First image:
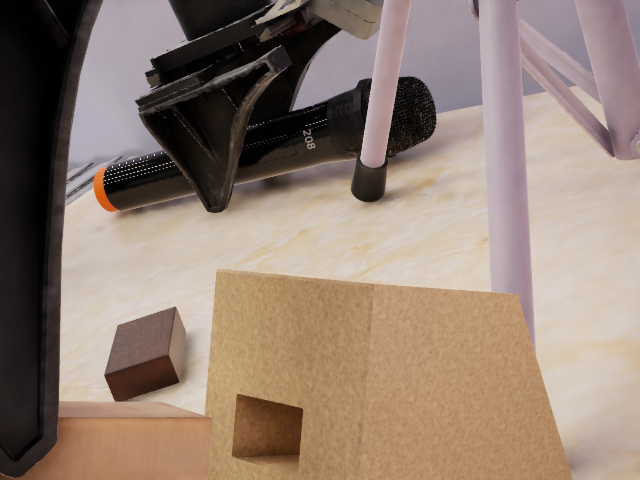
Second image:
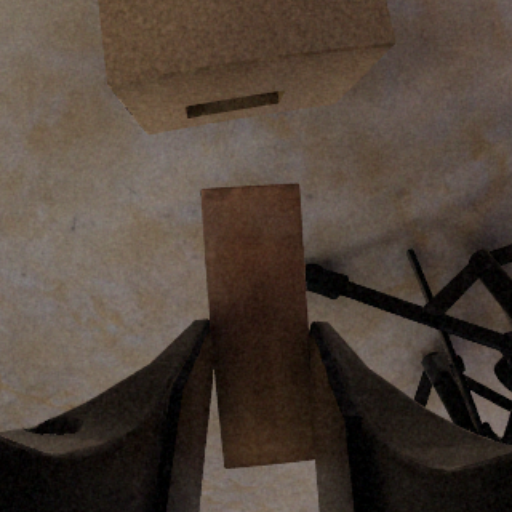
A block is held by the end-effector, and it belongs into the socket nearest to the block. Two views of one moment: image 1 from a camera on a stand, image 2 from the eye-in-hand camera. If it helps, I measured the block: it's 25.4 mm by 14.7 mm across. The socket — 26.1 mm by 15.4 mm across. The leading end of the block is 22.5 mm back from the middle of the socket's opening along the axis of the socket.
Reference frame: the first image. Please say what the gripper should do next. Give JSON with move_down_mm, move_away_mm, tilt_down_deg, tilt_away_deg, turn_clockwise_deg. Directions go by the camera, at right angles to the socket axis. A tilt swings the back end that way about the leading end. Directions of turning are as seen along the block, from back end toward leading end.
{"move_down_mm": -1.5, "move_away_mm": -0.2, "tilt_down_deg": 1, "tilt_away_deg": -7, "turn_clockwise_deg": 0}
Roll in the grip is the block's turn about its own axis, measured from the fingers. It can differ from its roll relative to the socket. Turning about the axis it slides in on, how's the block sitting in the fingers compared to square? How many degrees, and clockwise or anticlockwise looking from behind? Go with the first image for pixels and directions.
6 degrees clockwise
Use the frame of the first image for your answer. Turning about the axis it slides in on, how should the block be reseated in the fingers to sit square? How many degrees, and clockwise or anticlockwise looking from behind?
6 degrees anticlockwise
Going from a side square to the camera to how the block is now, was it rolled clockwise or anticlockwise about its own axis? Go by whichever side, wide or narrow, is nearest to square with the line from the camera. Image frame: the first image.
Clockwise
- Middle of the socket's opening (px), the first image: (266, 433)
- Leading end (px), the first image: (185, 442)
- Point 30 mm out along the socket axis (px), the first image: (156, 435)
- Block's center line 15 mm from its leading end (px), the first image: (123, 442)
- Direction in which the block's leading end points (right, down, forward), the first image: [0.84, 0.07, 0.53]
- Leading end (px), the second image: (248, 187)
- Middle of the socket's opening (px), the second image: (234, 104)
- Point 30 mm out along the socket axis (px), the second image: (253, 214)
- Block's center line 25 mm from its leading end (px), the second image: (254, 280)
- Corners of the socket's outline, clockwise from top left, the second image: (184, 106), (285, 90), (279, 103), (187, 118)
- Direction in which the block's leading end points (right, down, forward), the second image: [-0.06, -1.00, -0.04]
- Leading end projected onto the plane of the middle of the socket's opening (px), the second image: (234, 105)
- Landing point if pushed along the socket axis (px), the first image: (265, 440)
